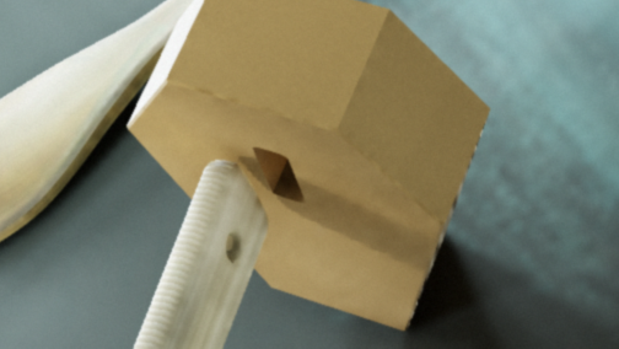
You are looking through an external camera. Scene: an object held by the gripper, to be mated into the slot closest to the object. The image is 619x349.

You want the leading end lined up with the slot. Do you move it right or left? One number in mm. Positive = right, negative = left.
6.6
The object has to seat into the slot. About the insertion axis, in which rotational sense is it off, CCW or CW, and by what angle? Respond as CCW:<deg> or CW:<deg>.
CCW:12.8
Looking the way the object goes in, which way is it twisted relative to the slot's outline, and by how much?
Counterclockwise, 12.8°
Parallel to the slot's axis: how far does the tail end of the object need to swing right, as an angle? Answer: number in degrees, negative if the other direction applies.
-1.2
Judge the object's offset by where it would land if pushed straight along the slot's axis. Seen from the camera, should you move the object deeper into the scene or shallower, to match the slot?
Shallower
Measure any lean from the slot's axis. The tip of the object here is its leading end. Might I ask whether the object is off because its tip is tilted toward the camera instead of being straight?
No
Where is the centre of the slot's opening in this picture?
(279, 175)
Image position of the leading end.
(242, 186)
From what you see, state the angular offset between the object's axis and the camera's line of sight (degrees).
58.7
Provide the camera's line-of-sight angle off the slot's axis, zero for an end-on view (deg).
70.4
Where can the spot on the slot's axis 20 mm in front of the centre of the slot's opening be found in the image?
(244, 254)
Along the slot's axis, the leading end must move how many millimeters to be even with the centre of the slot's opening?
3.7 mm
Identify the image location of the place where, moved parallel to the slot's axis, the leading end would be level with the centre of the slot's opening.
(249, 172)
